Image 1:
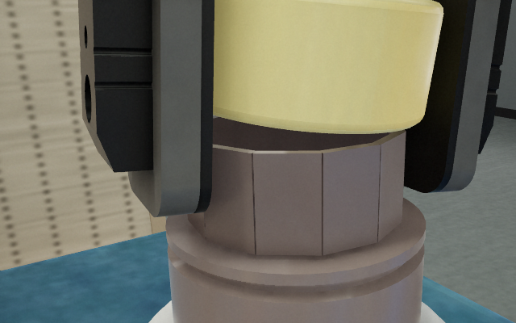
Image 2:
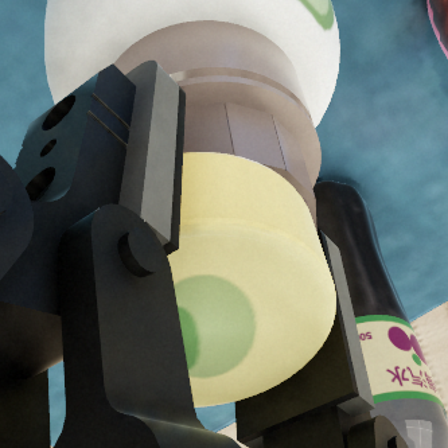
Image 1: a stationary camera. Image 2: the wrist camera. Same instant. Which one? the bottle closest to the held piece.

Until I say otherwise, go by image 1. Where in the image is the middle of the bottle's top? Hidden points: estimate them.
(293, 125)
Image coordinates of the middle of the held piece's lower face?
(296, 104)
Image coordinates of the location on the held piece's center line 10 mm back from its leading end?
(304, 42)
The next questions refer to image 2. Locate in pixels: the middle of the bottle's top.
(219, 232)
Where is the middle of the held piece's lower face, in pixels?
(194, 247)
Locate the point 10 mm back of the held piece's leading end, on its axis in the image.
(199, 290)
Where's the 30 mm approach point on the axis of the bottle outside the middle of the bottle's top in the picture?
(243, 393)
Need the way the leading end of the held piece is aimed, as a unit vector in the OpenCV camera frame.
[-0.13, -0.61, 0.79]
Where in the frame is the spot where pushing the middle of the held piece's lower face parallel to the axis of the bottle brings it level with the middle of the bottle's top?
(193, 235)
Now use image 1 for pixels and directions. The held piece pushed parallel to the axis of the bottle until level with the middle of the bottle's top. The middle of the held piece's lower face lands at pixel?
(296, 120)
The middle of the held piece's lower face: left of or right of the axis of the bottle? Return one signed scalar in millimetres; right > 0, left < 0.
+0.7
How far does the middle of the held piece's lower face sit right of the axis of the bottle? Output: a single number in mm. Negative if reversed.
+0.7
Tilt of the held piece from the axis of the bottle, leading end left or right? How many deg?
Left, 7°
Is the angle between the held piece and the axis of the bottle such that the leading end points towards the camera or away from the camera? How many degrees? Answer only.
Away, 1°
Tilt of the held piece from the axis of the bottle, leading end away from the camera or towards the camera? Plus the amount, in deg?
Away, 1°
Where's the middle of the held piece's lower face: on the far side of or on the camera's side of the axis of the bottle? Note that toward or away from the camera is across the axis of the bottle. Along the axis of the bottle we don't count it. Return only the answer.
Far side
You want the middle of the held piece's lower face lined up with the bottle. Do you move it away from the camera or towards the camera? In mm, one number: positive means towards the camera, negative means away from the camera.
+4.4
